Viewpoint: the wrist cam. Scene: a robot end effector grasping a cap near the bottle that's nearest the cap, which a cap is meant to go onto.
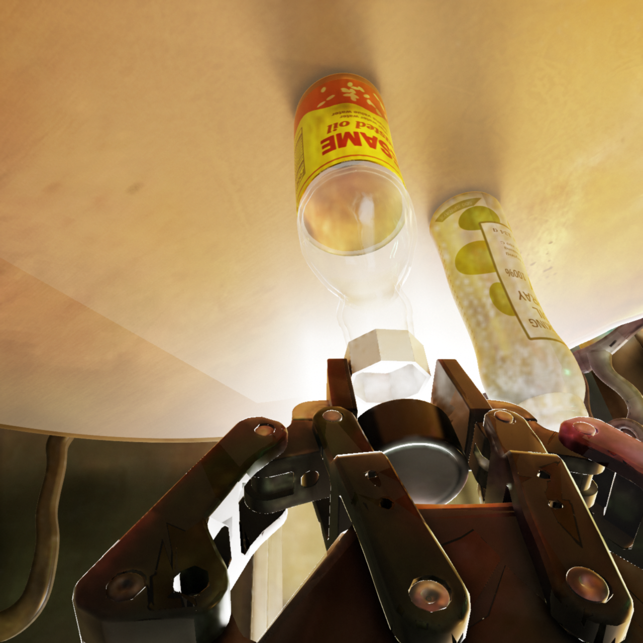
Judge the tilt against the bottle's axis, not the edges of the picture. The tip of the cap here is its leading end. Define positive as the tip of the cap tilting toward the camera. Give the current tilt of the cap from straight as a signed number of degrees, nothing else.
-17

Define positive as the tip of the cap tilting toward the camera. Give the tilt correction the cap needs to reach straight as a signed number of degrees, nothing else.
17

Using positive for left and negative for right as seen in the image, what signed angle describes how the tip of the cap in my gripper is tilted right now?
3°

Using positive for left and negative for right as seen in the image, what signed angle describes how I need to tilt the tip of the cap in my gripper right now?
-3°

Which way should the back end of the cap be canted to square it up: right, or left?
It should be canted left.
